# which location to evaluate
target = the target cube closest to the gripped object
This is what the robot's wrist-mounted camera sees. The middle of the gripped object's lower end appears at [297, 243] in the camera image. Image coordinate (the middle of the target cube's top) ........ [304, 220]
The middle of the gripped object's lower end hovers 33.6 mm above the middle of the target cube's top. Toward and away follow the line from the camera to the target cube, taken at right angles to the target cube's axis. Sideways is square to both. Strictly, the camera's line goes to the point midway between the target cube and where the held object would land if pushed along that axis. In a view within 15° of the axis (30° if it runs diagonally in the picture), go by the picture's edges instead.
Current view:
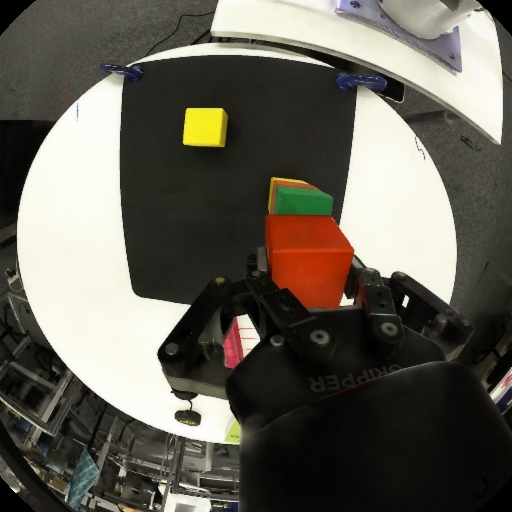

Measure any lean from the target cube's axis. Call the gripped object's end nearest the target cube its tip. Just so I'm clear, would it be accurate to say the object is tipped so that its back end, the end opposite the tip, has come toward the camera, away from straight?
No

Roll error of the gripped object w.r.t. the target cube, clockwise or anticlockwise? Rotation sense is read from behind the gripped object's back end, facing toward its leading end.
Anticlockwise

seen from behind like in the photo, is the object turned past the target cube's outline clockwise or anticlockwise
anticlockwise

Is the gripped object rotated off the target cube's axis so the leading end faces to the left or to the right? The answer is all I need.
Right

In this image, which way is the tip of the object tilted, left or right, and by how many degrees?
Right, 5 degrees

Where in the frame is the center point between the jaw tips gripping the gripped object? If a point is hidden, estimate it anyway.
[299, 256]

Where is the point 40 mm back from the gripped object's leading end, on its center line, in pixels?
[306, 274]

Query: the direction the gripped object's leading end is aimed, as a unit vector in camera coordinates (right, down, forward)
[0.00, -0.55, 0.84]

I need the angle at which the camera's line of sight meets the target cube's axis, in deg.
19 degrees

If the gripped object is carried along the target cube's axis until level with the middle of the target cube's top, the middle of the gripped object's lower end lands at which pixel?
[291, 230]

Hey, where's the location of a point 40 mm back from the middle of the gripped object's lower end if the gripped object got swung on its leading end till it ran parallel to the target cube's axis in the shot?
[307, 266]

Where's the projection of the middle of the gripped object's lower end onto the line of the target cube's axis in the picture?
[313, 232]
